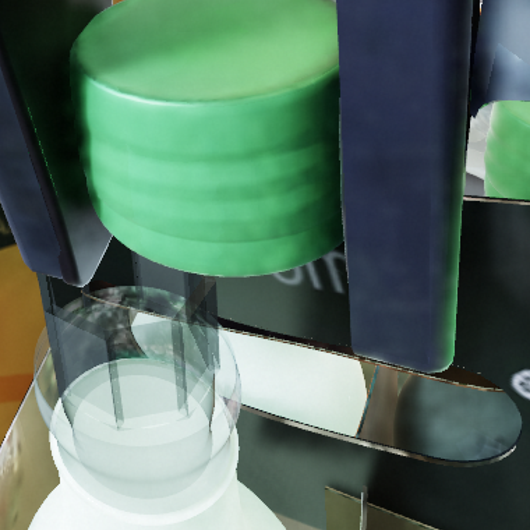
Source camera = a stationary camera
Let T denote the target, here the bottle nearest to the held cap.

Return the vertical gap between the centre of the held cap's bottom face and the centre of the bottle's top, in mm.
15.0 mm
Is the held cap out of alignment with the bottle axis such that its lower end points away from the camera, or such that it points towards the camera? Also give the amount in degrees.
away, 4 degrees
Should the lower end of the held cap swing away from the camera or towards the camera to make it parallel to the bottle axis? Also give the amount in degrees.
towards, 4 degrees
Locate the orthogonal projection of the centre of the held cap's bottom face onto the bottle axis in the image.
(108, 163)
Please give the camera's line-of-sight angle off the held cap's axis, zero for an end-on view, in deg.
51 degrees
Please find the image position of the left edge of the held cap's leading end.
(89, 195)
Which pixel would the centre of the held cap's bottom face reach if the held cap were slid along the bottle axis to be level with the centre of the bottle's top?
(224, 304)
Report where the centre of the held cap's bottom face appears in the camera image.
(219, 187)
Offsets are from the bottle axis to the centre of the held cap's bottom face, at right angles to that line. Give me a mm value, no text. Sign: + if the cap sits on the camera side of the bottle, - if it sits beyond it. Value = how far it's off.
5.3
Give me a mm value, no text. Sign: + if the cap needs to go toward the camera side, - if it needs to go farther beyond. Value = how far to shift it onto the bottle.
-5.3
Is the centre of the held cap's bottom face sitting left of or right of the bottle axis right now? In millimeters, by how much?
right, 11.0 mm
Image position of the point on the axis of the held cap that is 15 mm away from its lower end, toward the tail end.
(208, 55)
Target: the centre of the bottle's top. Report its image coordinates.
(121, 271)
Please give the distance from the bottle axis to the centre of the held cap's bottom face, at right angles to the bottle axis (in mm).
12.2 mm
